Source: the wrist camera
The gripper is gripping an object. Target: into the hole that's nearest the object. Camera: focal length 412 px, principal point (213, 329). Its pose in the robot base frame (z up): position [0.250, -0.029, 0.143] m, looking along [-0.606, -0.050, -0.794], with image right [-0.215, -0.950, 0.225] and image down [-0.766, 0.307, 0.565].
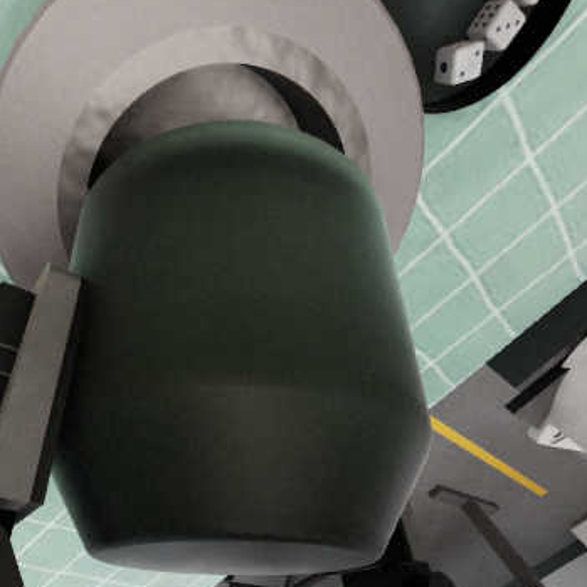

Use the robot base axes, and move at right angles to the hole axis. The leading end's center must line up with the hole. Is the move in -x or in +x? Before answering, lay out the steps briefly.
Move right ≈ 3.4 mm, along [-0.22, -0.98, 0.00]
Move down in the image ≈ -4.8 mm, along [-0.98, 0.22, 0.00]
x: 3.4 × -0.22 + -4.8 × -0.98 = 4.0 mm
So: +x
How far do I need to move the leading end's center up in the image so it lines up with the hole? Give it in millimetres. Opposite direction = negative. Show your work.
Leading end at (229, 266), hole at (224, 221)
Gap along the axis ≈ 18.7 mm
Pushed straight in, it lands at (213, 237)
Its miss has a component of 15.9 px down in the image
Scale that way ≈ 3.28 px/mm
Offset = 15.9 / 3.28 = 4.8 mm
So: 4.8
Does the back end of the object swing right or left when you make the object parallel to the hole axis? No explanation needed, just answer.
right
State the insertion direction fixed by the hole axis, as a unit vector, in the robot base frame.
[0.00, 0.00, -1.00]
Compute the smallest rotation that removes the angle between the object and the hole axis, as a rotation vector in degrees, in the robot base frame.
[17, 16, 0]
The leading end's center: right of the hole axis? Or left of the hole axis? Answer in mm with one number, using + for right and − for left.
-3.4
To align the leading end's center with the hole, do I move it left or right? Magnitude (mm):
right, 3.4 mm
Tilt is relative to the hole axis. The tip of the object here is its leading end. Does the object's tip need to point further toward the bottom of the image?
Yes
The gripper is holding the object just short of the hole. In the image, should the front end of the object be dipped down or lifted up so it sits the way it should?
down
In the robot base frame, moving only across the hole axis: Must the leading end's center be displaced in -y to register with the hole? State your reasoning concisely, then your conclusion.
Move right ≈ 3.4 mm, along [-0.22, -0.98, 0.00]
Move down in the image ≈ -4.8 mm, along [-0.98, 0.22, 0.00]
y: 3.4 × -0.98 + -4.8 × 0.22 = -4.4 mm
So: yes
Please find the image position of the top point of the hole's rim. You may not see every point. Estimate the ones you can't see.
(227, 62)
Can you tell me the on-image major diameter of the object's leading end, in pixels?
308 px
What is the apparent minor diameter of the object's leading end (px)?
226 px
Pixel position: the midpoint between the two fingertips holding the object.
(221, 364)
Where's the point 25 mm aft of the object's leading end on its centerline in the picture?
(230, 347)
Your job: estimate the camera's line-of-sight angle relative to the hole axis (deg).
25°
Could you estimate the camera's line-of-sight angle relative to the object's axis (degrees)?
46°
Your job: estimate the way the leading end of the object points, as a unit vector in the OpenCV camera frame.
[0.02, -0.82, 0.58]
